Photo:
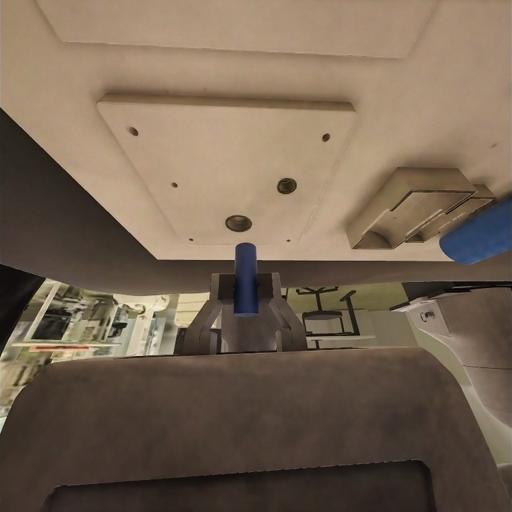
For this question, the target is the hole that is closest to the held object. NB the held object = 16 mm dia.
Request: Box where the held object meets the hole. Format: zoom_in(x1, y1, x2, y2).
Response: zoom_in(150, 180, 320, 350)
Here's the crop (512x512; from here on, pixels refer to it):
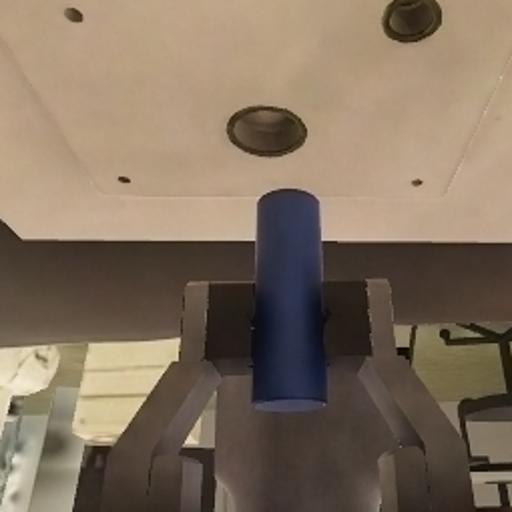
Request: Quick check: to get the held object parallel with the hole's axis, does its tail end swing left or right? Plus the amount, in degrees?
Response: 1° left
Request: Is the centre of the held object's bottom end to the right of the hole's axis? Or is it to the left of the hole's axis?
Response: right
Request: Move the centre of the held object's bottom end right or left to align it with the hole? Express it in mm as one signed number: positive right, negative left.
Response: -6.0
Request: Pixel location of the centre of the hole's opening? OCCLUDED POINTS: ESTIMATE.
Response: [267, 133]
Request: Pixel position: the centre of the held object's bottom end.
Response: [288, 204]
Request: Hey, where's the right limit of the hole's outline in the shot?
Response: [300, 134]
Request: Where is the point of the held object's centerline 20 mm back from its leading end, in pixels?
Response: [289, 277]
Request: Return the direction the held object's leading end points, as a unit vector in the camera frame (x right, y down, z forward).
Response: [-0.04, -0.88, 0.47]
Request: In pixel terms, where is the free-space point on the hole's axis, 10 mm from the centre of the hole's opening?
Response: [266, 164]
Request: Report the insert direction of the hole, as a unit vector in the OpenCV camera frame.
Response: [-0.01, -0.88, 0.47]
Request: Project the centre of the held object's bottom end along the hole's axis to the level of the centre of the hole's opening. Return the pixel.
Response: [289, 137]
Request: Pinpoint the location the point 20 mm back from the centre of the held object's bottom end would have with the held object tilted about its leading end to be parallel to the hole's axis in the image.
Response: [287, 277]
